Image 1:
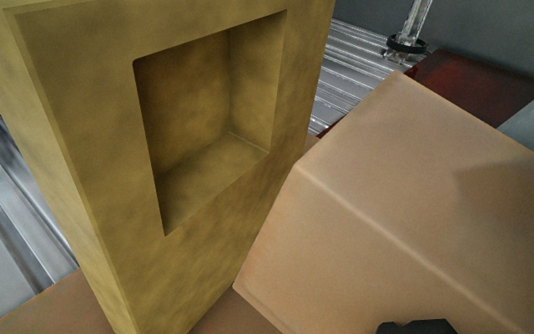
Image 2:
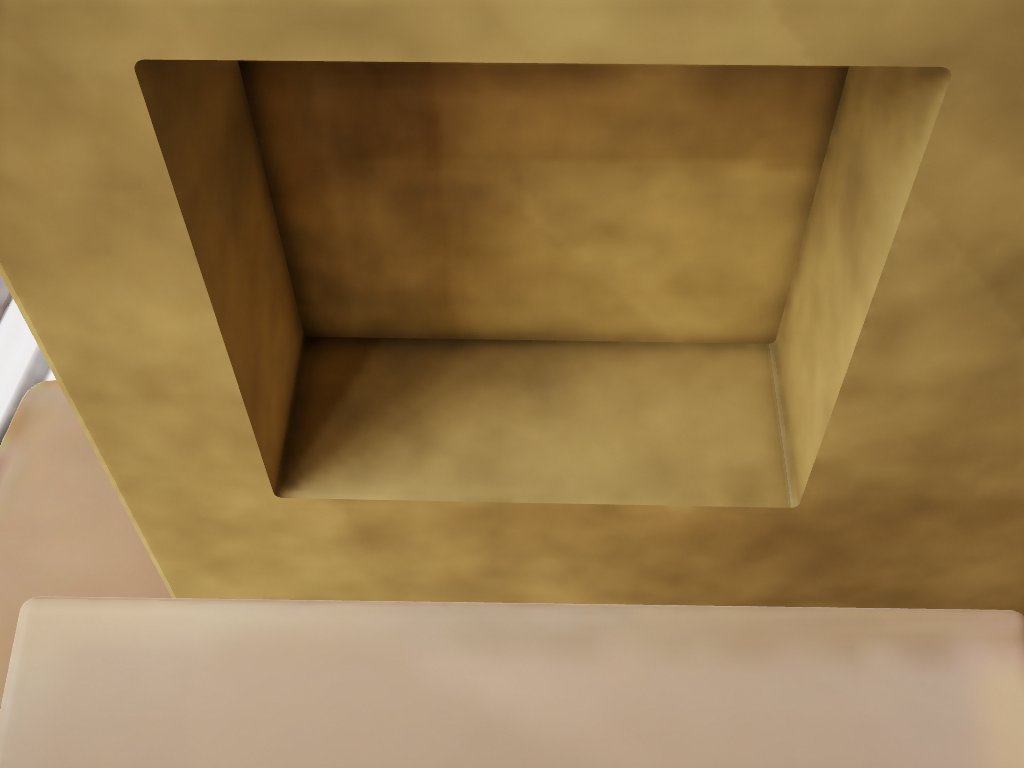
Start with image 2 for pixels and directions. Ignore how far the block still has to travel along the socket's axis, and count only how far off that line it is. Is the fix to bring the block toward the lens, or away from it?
Toward the lens, 3.9 mm.
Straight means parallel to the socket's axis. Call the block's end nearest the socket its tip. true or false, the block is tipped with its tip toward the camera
true
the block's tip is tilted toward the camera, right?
yes
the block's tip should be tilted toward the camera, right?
no
